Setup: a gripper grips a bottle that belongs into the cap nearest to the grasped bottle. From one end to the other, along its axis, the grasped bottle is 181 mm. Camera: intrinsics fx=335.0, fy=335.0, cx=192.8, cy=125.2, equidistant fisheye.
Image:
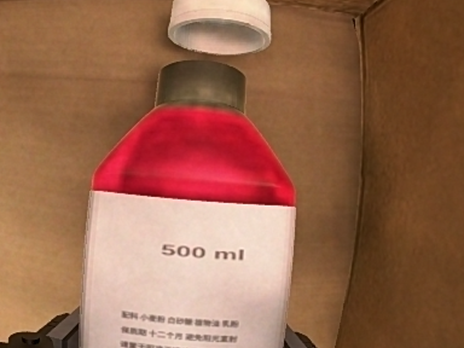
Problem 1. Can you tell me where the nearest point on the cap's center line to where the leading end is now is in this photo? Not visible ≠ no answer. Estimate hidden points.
(216, 80)

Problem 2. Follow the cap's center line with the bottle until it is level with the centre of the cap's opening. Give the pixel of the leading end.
(205, 39)

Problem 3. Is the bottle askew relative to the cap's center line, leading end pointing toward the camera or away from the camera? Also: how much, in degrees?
10 deg away

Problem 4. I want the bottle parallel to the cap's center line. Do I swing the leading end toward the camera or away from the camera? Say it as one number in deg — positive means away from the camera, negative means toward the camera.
-10

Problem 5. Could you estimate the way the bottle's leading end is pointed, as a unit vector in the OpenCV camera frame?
[0.08, -0.96, 0.27]

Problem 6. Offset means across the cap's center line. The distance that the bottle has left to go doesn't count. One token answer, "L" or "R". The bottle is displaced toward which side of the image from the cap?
L

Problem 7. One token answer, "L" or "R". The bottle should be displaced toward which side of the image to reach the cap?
R

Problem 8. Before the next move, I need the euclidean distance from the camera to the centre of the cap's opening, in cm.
13.8 cm

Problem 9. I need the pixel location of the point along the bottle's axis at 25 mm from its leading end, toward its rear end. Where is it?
(197, 141)

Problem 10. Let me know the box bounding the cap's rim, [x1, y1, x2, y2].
[174, 20, 265, 54]

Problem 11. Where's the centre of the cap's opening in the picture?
(219, 39)

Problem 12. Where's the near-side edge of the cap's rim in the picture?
(221, 21)

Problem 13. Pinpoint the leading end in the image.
(202, 79)

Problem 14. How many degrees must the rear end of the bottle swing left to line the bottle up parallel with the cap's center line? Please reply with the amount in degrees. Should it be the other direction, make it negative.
+1
